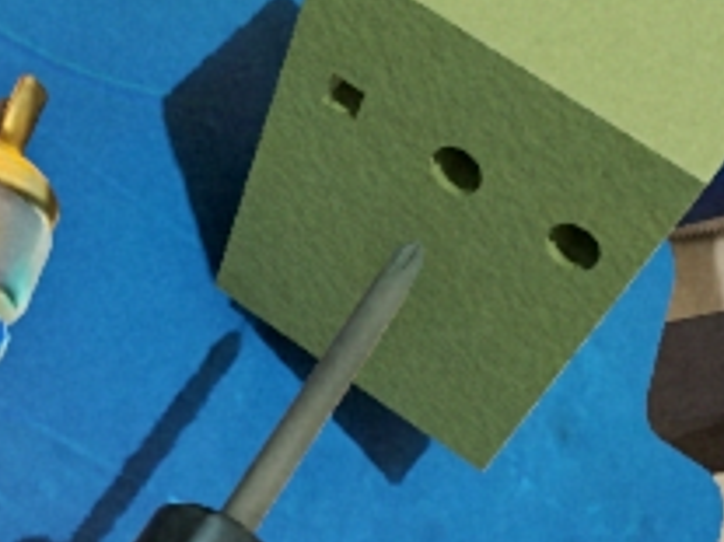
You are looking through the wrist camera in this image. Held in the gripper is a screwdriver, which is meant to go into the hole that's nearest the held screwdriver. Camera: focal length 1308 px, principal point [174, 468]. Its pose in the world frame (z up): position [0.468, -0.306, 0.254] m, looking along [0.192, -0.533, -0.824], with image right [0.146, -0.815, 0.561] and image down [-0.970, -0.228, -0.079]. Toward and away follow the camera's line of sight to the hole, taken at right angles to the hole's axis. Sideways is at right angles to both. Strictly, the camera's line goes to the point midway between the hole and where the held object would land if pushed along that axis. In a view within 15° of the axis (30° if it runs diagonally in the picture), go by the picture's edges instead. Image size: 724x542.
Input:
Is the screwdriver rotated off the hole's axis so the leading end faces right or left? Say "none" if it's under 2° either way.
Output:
left
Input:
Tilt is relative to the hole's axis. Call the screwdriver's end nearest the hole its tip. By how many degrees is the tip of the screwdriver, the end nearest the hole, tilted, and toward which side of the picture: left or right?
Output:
5.7° to the left
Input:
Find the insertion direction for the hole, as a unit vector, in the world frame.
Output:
[0.82, -0.57, 0.00]
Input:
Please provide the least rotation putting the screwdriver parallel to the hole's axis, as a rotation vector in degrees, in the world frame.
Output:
[-2, -2, -5]
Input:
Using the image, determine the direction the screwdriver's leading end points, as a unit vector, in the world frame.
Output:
[0.86, -0.50, -0.05]
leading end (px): [419, 243]
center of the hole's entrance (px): [456, 171]
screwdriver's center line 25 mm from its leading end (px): [354, 342]
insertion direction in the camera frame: [0.59, -0.66, 0.46]
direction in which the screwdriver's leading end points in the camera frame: [0.50, -0.72, 0.48]
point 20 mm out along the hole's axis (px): [398, 237]
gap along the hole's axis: 16 mm
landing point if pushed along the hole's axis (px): [465, 188]
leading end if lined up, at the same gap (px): [408, 225]
